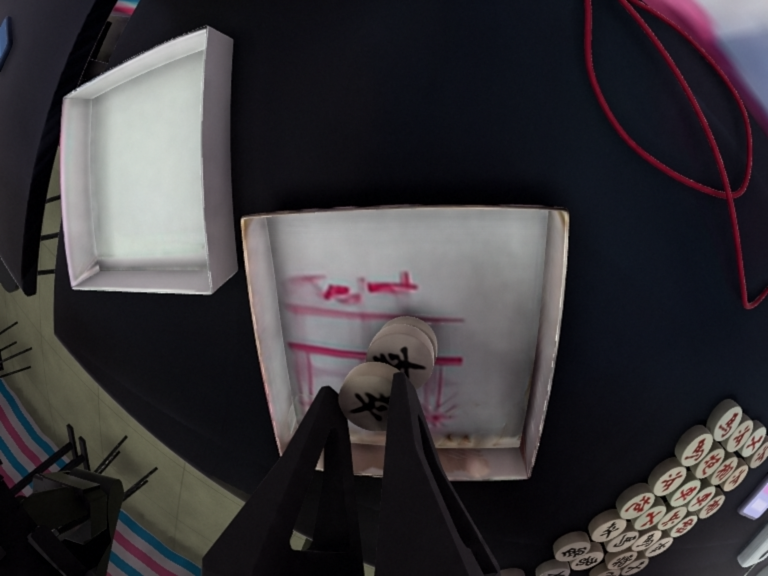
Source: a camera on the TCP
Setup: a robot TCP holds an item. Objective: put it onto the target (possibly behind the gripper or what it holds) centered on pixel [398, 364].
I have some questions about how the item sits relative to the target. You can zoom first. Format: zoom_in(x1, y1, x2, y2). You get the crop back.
zoom_in(300, 290, 490, 480)
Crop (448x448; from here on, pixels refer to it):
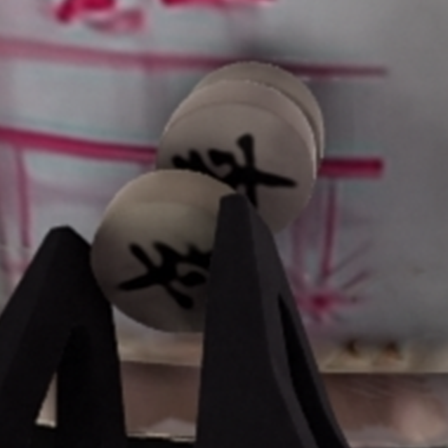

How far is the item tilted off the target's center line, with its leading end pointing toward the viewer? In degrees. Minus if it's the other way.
+3

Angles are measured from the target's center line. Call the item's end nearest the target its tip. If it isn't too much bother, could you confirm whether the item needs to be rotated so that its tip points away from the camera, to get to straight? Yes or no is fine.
Yes

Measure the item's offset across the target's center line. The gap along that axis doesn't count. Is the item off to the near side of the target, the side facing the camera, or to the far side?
far
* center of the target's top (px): (233, 176)
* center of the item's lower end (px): (183, 235)
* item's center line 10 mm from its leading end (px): (171, 271)
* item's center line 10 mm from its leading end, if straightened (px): (172, 268)
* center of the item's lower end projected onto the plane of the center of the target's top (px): (186, 226)
